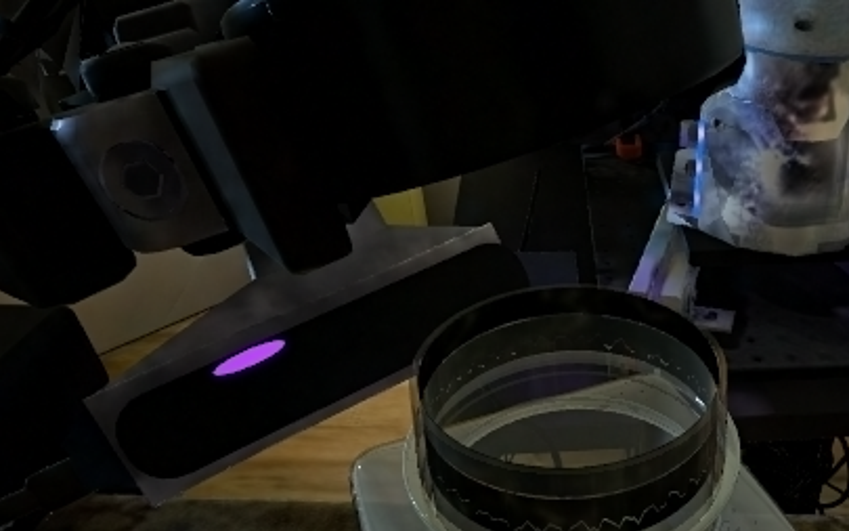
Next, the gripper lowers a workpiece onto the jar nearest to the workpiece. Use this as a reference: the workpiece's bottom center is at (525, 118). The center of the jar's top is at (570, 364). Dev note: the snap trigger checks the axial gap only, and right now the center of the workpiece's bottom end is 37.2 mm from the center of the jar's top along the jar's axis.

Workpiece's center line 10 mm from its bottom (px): (494, 31)
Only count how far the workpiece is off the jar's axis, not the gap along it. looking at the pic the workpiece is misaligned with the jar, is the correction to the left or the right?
to the right
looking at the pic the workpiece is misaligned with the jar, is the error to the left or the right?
to the left
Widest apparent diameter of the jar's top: 320 px
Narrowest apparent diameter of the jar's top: 191 px
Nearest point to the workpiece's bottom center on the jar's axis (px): (558, 118)
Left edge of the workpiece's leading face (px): (315, 190)
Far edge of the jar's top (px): (563, 283)
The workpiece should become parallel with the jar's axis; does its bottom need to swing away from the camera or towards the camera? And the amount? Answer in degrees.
12° away
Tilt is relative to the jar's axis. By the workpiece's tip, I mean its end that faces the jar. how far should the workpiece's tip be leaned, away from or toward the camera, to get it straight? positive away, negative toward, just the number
+12°
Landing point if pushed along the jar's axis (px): (543, 365)
